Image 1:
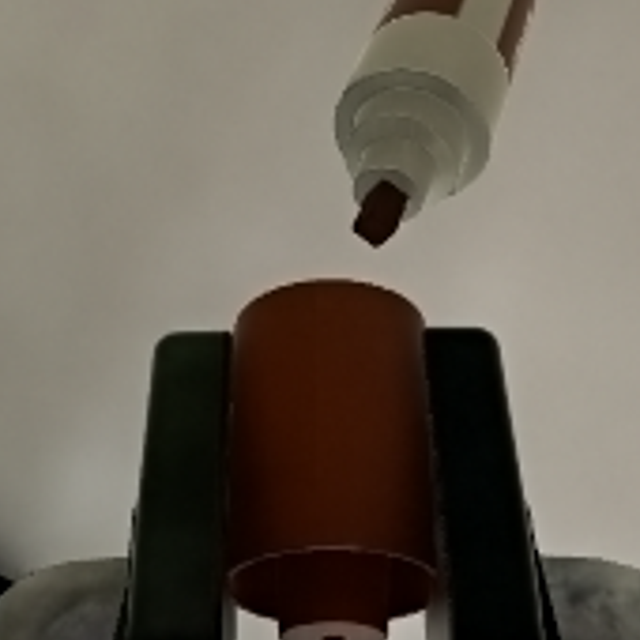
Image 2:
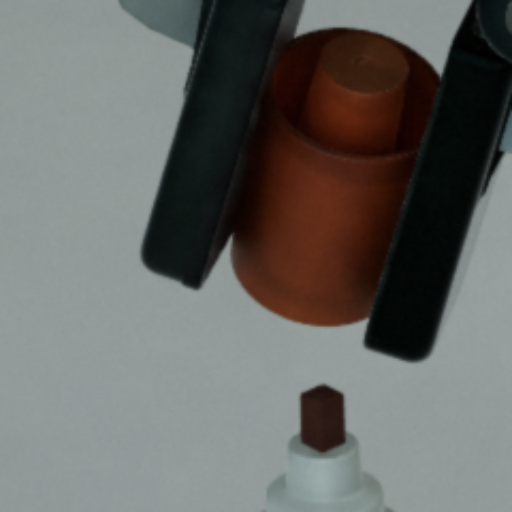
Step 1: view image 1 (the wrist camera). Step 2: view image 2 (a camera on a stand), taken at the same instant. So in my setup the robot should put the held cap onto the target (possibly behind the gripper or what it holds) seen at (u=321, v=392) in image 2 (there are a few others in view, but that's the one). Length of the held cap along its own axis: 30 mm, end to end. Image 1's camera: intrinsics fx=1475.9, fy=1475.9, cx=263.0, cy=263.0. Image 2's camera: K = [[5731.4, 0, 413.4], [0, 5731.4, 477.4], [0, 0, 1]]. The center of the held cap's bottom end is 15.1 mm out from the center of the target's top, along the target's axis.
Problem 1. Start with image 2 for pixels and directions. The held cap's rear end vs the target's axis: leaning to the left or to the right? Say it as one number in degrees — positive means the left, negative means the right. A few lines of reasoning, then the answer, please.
Leading end at (314, 265)
30 mm back along its center line: (364, 64)
If it were straight, that would be at (307, 4)
The difference has a component of 55.4 px to the right
At about 9.75 px/mm, that's 55.4 / 9.75 = 5.7 mm
Its rear end leans asin(5.7 / 30) = 11° that way, so its leading end points to the left
=> -11

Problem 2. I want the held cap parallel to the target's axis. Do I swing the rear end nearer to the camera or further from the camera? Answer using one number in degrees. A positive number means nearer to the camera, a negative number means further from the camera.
-20

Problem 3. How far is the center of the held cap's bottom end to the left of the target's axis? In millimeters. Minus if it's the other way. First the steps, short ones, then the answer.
Leading end at (314, 265), target at (321, 392)
Gap along the axis ≈ 15.1 mm
Pushed straight on, it lands at (317, 392)
Its miss has a component of 3.9 px to the left
Scale that way ≈ 9.35 px/mm
Offset = 3.9 / 9.35 = 0.4 mm
=> 0.4
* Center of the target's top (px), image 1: (373, 231)
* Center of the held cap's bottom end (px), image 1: (329, 328)
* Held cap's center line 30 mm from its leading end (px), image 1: (333, 637)
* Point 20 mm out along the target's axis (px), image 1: (320, 363)
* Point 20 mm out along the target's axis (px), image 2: (317, 224)
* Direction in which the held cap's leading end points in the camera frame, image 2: [-0.18, 0.66, 0.73]
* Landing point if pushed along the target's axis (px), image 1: (368, 230)

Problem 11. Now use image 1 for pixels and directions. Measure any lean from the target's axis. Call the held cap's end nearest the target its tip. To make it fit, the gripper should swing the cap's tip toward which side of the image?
Right
